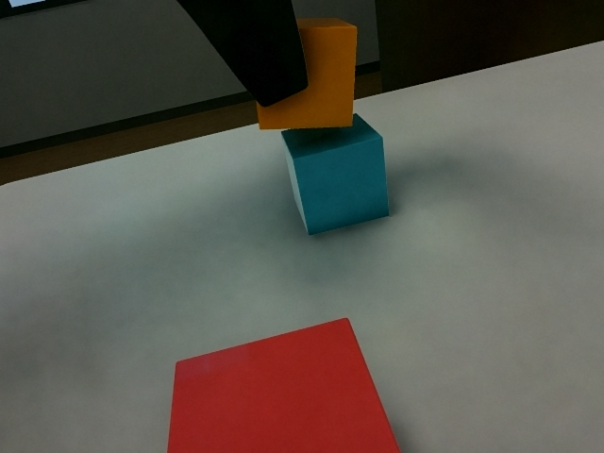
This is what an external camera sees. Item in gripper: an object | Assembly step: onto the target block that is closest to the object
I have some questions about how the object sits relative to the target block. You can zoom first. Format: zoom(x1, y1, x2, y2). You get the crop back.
zoom(170, 0, 440, 270)
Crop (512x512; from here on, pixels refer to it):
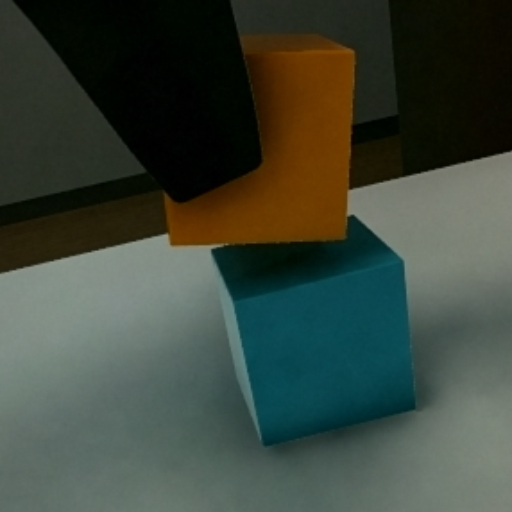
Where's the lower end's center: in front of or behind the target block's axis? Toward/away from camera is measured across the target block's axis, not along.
behind
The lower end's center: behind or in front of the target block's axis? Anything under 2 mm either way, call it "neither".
behind
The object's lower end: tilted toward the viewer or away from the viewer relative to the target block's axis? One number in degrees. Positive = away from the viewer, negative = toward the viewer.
-1.0
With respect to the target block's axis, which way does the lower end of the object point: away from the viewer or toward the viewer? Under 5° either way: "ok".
ok
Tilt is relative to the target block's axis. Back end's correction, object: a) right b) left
b
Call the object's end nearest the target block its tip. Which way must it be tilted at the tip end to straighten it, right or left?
right
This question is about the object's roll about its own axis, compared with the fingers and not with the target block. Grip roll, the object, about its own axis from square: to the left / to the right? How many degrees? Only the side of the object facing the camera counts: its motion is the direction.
right, 2.7°
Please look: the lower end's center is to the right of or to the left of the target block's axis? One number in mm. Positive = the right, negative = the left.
-10.9
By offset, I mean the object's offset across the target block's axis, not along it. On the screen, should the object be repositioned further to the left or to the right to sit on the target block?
It should be repositioned further to the right.
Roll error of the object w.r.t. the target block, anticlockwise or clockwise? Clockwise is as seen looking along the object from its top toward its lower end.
clockwise
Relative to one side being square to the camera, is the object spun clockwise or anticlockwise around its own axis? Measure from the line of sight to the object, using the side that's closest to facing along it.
anticlockwise
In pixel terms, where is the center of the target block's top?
(299, 252)
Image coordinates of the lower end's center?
(248, 219)
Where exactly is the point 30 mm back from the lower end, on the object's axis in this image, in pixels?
(248, 89)
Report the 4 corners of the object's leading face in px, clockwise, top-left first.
(164, 201), (313, 196), (346, 240), (169, 247)
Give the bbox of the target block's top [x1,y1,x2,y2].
[208, 212, 405, 300]
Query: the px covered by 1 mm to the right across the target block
4.1
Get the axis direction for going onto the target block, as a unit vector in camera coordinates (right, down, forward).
[0.18, 0.84, 0.51]
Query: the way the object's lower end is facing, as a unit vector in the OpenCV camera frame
[0.00, 0.87, 0.50]
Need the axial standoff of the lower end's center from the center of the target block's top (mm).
8.8 mm
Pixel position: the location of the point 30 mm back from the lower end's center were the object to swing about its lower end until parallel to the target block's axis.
(225, 92)
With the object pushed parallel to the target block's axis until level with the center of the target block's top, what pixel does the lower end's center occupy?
(254, 253)
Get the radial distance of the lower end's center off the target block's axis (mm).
12.1 mm
